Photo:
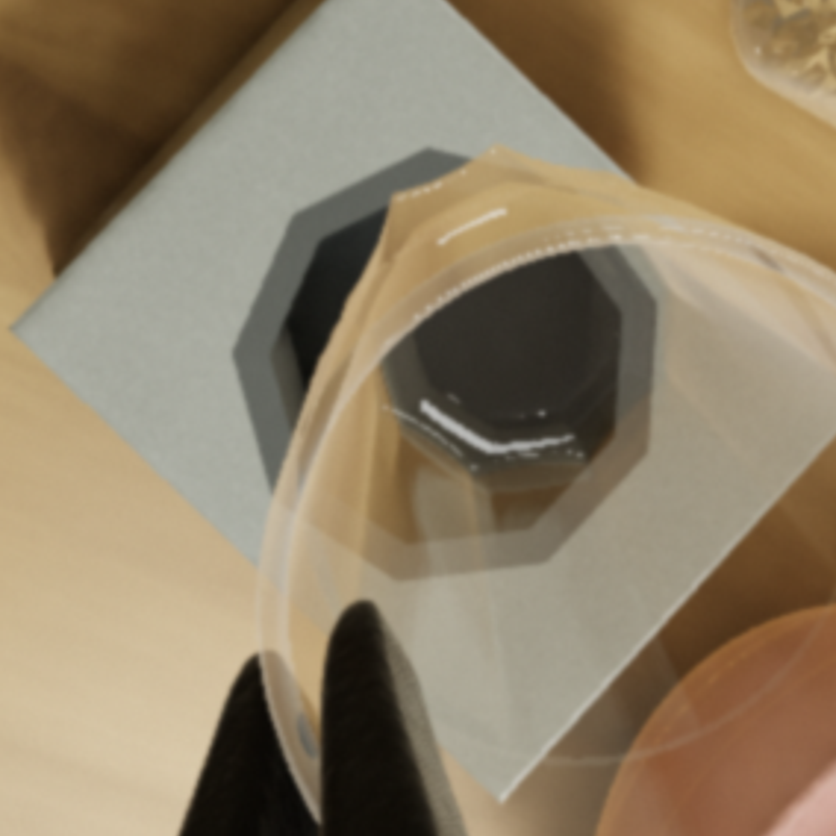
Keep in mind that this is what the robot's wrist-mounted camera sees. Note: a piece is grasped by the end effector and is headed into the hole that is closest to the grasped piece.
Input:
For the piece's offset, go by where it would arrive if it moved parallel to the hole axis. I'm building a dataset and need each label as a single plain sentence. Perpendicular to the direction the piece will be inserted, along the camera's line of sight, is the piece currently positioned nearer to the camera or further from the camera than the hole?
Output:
It is positioned nearer to the camera.
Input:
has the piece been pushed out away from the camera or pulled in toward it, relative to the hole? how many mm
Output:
pulled in toward the camera, 7.9 mm
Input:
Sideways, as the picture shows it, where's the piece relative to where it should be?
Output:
Too far right
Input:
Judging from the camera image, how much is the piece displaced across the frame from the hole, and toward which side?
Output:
16.3 mm toward the right
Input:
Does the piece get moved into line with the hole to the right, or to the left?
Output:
left
